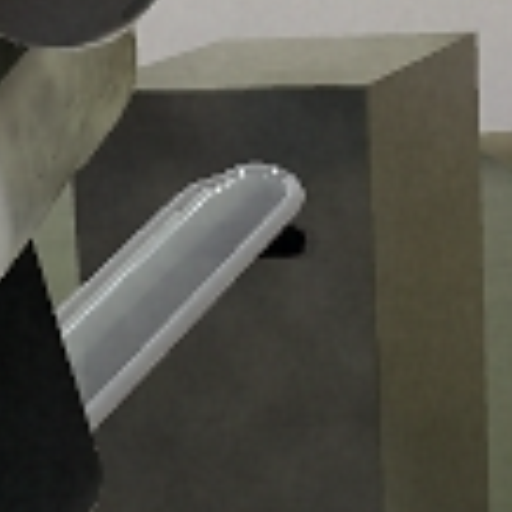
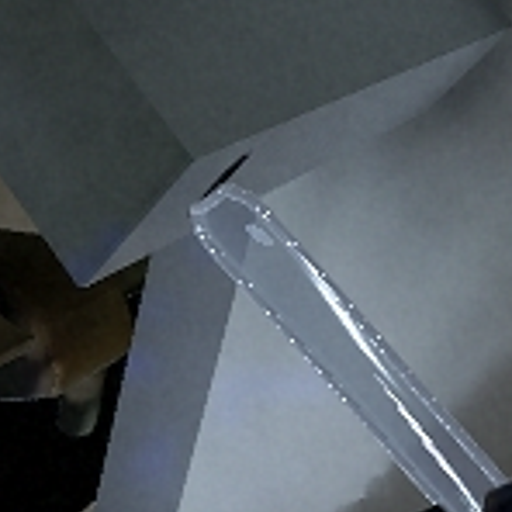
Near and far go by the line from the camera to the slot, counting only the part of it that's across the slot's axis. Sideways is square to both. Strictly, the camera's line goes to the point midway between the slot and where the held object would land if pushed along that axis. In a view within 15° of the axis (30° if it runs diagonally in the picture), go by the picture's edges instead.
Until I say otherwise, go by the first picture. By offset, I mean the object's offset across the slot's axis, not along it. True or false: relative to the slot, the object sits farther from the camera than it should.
False
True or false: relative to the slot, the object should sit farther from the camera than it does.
True
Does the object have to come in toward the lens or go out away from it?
out
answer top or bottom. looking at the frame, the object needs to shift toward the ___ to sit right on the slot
bottom
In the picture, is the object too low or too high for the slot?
It's too high in the picture.
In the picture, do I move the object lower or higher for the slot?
Move it lower in the picture.
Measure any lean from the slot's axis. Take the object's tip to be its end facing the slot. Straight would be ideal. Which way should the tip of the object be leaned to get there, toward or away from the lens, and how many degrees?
Away from the lens, 17°
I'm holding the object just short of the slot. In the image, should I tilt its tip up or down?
Down
